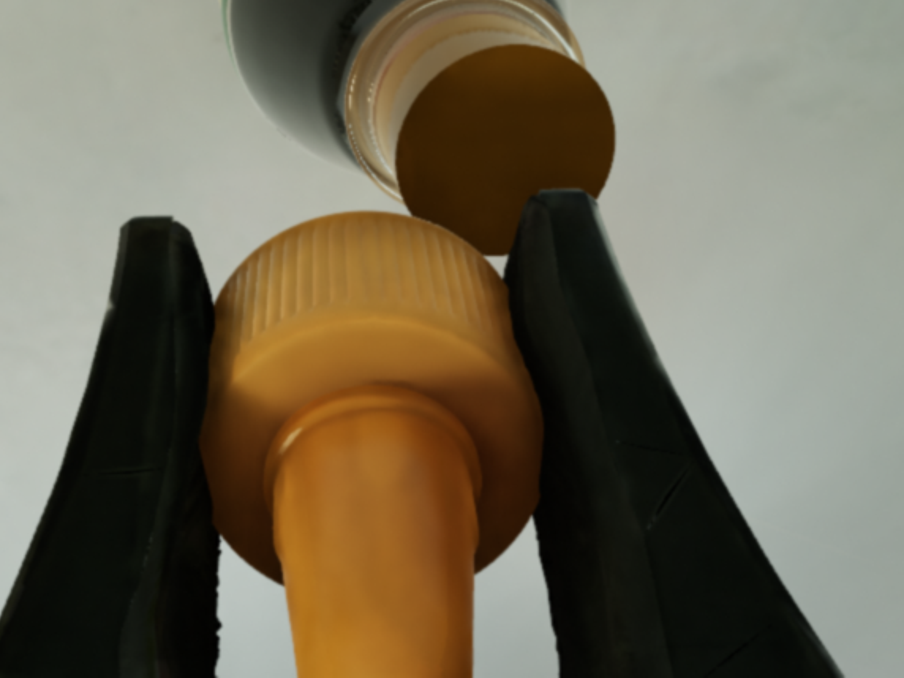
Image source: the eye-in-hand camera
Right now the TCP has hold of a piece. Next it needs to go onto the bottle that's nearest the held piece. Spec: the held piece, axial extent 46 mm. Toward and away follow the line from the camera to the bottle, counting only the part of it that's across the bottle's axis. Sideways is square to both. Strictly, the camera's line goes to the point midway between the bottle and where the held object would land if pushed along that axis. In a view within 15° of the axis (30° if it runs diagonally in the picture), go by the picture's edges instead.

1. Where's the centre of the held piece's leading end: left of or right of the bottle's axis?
left
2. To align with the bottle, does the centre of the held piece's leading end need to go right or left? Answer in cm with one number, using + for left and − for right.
-2.3
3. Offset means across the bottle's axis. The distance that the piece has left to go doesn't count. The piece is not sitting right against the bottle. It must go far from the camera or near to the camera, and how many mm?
Near to the camera, by 2 mm.
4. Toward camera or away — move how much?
2 mm toward the camera.
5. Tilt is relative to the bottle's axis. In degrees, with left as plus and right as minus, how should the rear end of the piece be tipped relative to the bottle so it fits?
-7°
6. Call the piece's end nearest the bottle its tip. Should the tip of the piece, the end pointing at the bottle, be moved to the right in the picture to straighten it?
No
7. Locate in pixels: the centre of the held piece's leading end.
[363, 352]
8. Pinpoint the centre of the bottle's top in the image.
[506, 154]
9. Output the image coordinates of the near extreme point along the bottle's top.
[461, 57]
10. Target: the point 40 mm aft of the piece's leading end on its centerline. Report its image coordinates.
[384, 656]
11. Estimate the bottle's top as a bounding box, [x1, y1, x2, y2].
[394, 43, 615, 256]
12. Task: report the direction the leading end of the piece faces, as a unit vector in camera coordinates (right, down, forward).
[0.00, -0.42, 0.91]
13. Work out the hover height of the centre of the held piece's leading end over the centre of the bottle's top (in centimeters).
2.1 cm
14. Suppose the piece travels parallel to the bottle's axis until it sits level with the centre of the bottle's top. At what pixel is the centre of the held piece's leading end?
[334, 259]
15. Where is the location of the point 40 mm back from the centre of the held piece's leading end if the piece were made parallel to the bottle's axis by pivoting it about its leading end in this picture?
[455, 646]
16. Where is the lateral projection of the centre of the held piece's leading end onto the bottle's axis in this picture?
[565, 231]
